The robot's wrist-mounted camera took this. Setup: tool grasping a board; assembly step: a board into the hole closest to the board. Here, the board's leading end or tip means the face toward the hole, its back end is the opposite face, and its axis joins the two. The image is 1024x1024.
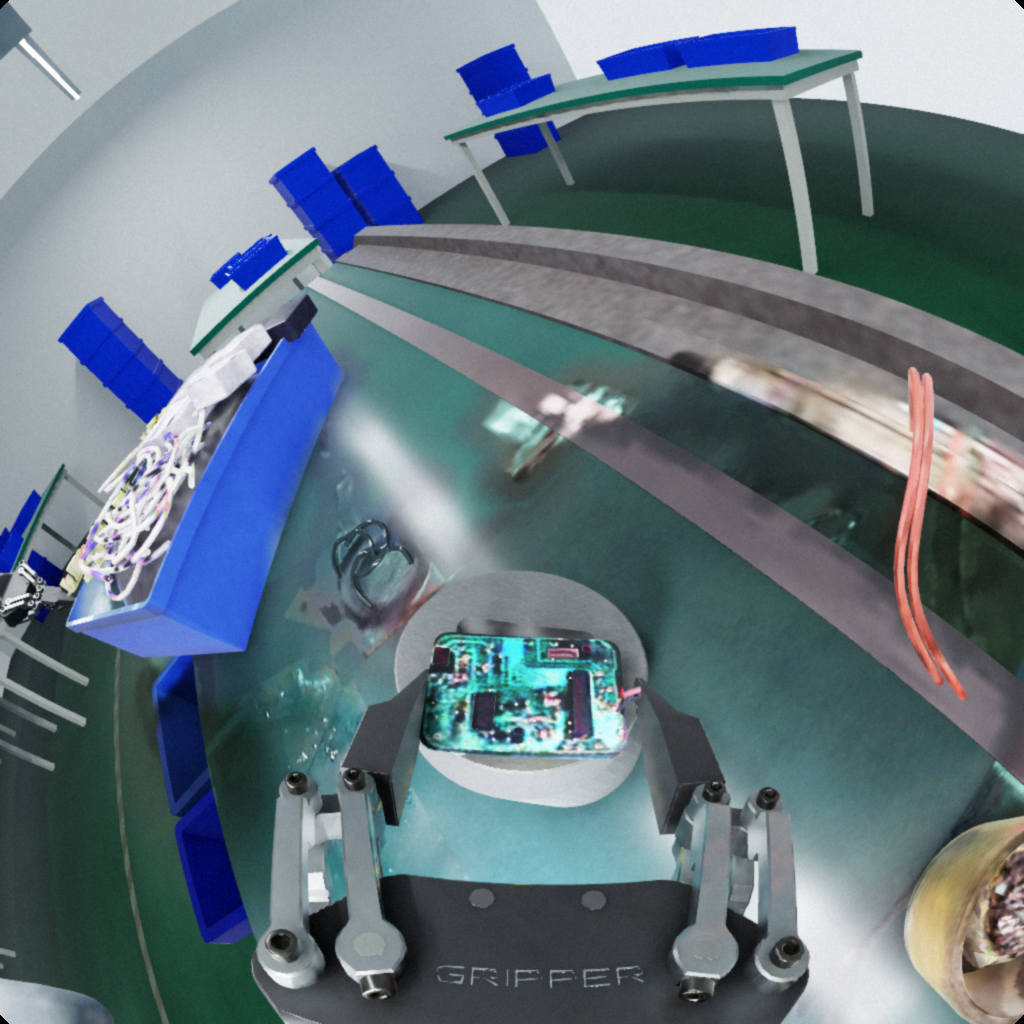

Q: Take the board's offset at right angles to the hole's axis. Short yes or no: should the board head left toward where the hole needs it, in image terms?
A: Yes
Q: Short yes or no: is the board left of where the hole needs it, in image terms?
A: No
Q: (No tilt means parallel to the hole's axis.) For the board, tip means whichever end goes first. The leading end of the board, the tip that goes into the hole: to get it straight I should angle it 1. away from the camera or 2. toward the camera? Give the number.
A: 2
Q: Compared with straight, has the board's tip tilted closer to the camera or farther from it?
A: Farther from the camera.
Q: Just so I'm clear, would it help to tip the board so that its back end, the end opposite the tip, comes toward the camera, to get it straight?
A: No
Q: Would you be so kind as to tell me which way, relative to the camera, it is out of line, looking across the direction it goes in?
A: Toward the camera
